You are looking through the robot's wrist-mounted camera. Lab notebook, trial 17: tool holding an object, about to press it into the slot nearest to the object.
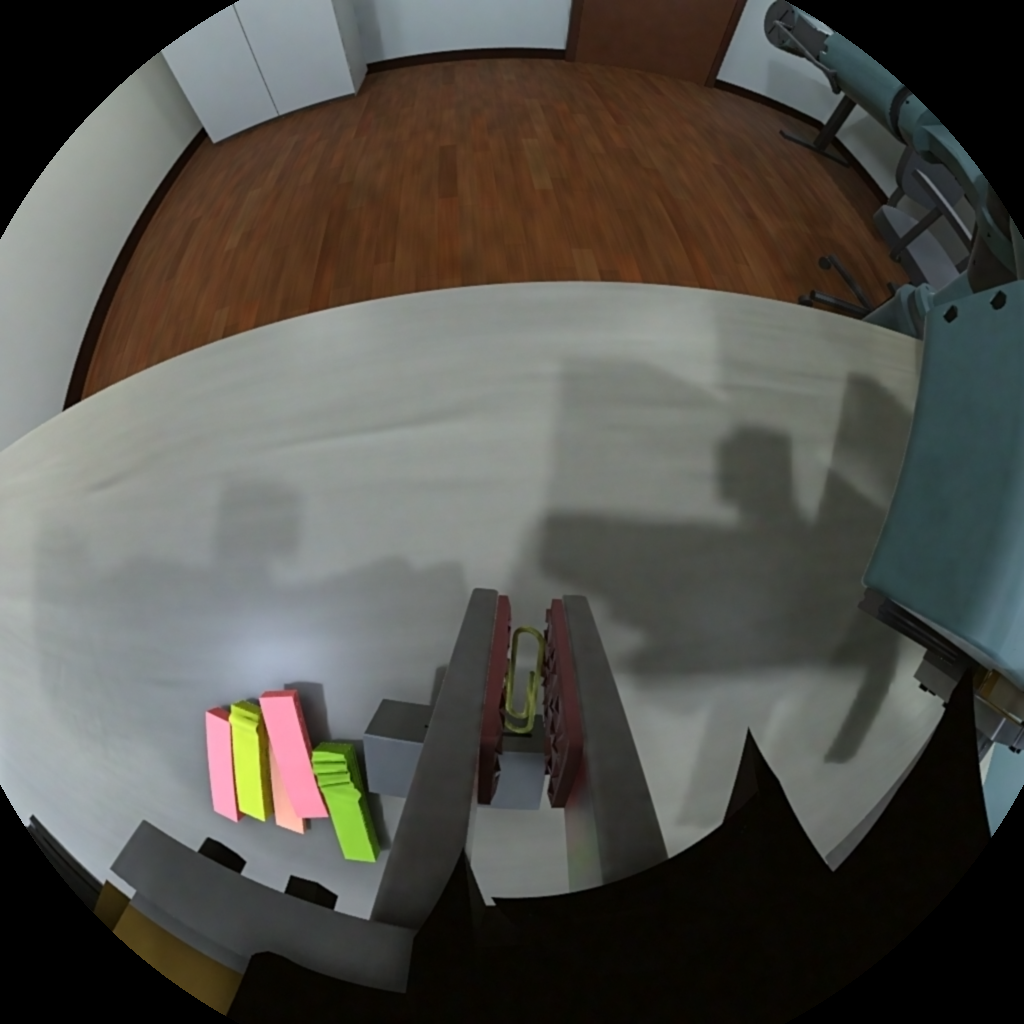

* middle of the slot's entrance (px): (514, 734)
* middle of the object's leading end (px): (515, 730)
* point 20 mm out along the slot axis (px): (521, 668)
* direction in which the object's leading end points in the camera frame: [-0.07, 0.94, 0.32]
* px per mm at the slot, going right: 3.9
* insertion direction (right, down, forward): [-0.08, 0.99, 0.08]
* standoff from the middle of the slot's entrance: 3 mm
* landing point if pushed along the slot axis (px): (514, 738)
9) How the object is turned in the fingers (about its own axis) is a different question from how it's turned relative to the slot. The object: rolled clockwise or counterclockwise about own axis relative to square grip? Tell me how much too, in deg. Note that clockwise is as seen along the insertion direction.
clockwise, 24 deg
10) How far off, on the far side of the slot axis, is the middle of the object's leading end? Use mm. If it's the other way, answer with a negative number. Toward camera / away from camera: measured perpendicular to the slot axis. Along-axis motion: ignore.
-2
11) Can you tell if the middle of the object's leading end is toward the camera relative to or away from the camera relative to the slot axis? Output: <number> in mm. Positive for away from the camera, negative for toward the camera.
-2
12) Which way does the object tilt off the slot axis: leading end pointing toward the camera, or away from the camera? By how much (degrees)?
away, 14 deg
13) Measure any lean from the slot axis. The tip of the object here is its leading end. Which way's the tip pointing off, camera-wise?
Away from the camera.
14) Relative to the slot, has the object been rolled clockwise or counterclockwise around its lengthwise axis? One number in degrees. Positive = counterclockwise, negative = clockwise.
-26
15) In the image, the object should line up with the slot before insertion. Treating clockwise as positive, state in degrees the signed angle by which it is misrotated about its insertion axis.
+26°
